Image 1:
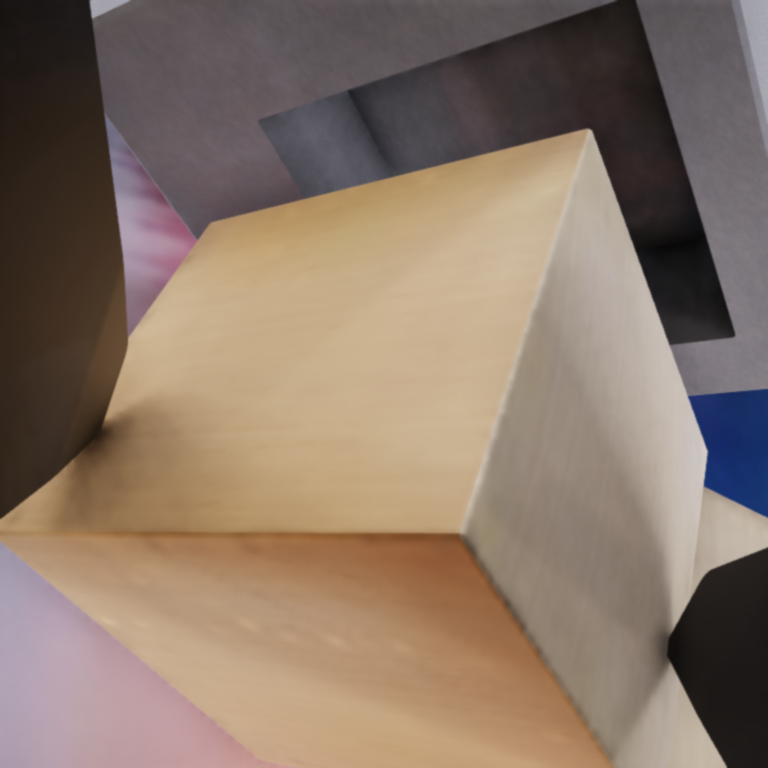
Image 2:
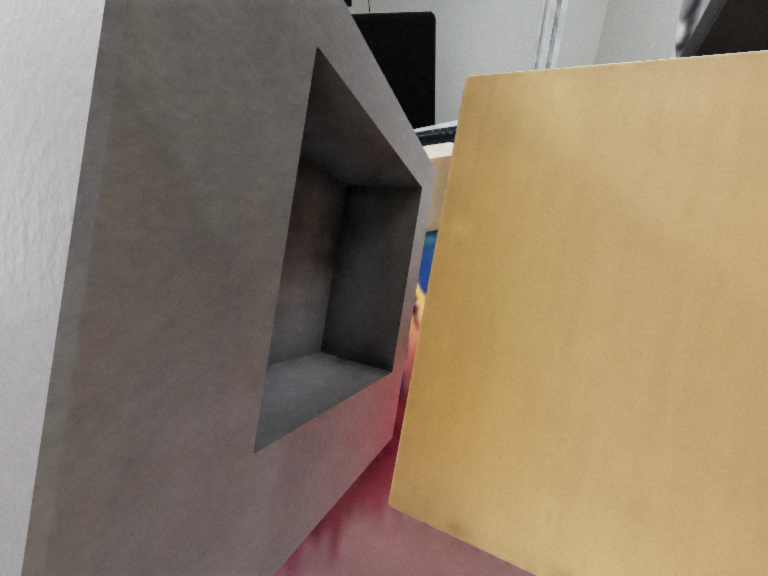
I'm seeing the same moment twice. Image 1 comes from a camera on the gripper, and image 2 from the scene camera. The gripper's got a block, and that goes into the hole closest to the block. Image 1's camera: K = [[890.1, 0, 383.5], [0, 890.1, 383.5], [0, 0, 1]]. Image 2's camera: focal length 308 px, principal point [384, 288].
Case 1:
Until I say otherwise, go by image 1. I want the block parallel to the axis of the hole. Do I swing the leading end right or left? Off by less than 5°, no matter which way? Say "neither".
neither
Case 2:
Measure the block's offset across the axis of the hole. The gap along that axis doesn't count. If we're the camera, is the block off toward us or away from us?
away from us
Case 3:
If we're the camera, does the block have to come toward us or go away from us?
toward us
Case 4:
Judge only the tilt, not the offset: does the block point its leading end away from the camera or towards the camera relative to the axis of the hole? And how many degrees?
0.6° towards
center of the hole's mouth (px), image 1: [498, 229]
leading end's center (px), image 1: [460, 337]
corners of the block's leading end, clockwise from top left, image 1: [209, 221], [591, 125], [708, 451], [381, 465]
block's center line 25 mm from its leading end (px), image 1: [411, 466]
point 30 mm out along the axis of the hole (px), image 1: [451, 360]
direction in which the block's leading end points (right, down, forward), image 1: [0.32, -0.72, 0.61]
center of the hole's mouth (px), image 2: [369, 271]
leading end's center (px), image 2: [457, 297]
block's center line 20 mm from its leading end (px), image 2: [558, 315]
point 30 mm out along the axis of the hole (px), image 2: [503, 291]
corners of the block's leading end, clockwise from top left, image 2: [465, 74], [489, 204], [454, 393], [386, 506]
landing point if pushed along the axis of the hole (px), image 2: [373, 283]
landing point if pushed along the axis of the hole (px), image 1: [491, 250]
